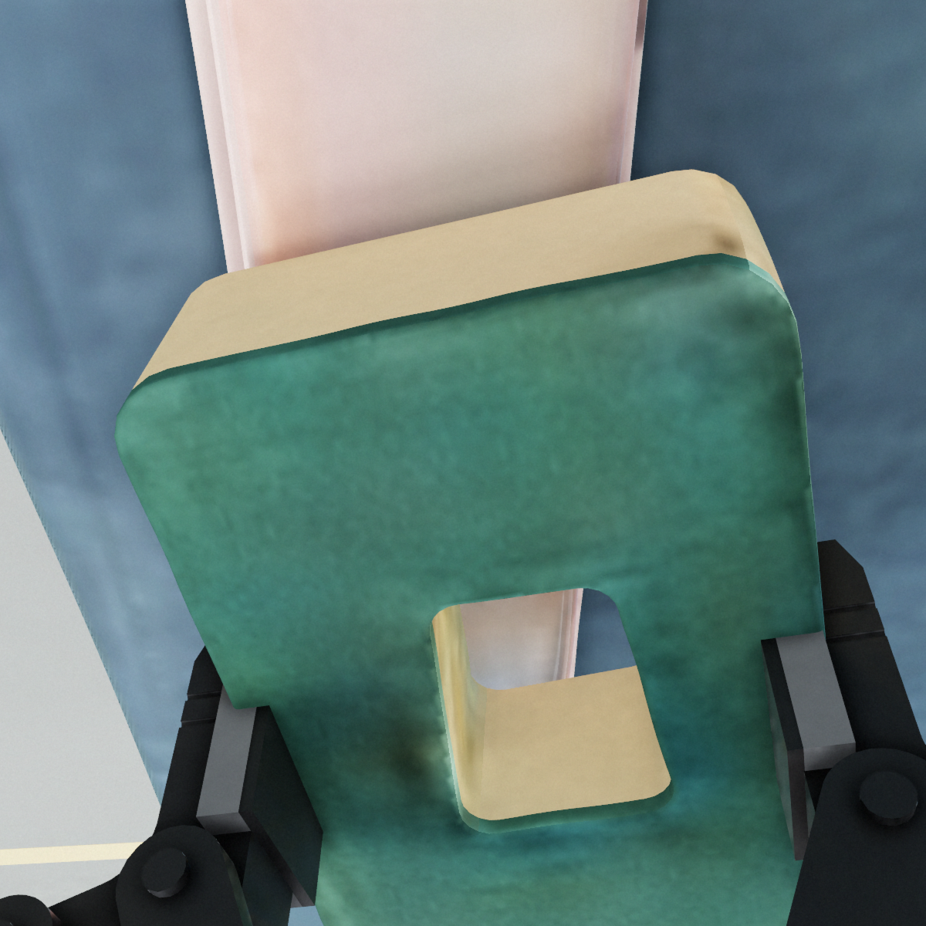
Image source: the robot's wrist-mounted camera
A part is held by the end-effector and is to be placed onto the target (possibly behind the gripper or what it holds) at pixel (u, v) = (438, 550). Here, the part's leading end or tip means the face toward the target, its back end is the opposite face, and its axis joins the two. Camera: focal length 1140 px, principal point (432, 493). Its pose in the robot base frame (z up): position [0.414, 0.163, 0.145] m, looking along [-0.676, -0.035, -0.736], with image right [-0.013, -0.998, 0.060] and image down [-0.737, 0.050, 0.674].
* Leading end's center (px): (527, 586)
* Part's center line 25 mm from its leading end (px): (526, 712)
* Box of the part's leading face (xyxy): [153, 152, 814, 865]
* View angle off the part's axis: 38°
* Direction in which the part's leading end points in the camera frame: [0.07, -0.55, 0.84]
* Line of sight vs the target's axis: 45°
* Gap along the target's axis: 13 mm
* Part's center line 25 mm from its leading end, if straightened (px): (551, 735)
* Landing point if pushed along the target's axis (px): (516, 523)
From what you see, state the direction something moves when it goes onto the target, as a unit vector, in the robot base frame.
[0.00, 0.00, -1.00]
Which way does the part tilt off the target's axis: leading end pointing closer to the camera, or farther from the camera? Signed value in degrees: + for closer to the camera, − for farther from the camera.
-10
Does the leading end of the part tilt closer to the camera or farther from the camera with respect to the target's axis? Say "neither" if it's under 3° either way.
Farther
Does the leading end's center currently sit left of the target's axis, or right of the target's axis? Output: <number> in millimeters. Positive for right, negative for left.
12
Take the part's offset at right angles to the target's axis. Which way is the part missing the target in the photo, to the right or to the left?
It's missing it to the right.
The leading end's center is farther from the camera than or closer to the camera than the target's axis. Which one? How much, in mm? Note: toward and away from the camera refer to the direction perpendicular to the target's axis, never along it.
Closer, 4 mm
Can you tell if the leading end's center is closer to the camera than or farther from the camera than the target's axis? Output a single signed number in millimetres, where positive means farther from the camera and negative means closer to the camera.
-4
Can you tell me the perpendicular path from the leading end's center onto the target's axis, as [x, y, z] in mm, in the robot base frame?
[-4.8, 11.6, 0.0]
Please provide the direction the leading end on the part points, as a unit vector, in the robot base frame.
[-0.16, -0.13, -0.98]
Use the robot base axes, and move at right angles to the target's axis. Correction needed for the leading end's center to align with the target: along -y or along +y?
+y
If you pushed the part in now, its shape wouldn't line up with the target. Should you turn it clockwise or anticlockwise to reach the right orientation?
Turn it clockwise.
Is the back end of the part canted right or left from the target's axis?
Left
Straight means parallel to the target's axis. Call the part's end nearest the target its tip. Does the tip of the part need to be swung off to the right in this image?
No.
